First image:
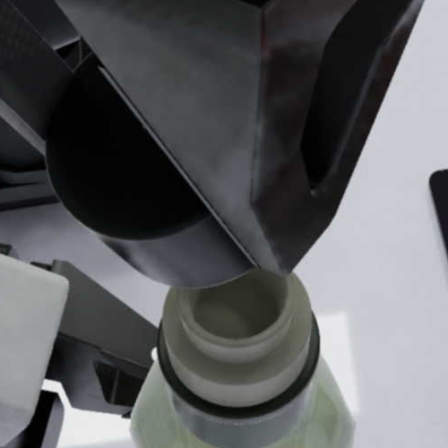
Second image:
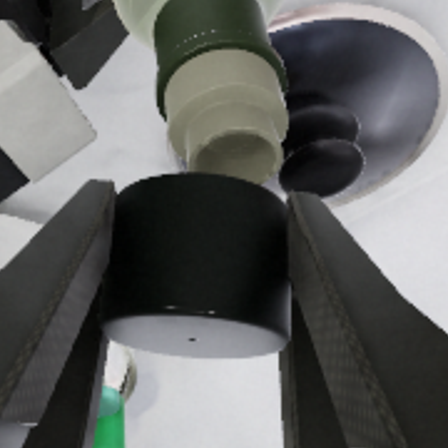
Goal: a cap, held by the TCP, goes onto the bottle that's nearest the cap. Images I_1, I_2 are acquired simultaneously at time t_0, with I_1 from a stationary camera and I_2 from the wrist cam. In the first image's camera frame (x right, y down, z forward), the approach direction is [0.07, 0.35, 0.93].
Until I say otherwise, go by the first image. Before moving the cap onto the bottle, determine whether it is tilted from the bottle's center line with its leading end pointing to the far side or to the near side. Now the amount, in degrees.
6° to the far side

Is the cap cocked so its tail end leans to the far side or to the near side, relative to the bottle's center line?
near side

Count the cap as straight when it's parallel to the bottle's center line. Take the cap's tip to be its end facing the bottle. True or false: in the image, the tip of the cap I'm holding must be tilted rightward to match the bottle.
False

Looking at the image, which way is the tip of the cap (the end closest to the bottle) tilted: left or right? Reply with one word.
right

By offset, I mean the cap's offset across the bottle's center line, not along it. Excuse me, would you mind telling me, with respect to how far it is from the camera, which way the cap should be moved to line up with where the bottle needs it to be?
Nearer the camera

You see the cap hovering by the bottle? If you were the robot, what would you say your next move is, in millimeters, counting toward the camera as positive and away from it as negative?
+9 mm
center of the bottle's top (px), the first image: (236, 291)
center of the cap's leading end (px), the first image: (202, 190)
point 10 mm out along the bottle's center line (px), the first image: (235, 262)
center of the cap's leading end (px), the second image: (200, 212)
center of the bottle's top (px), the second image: (235, 163)
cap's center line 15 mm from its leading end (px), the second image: (195, 296)
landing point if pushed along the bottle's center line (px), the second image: (190, 148)
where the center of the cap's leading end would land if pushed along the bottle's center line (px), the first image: (206, 240)
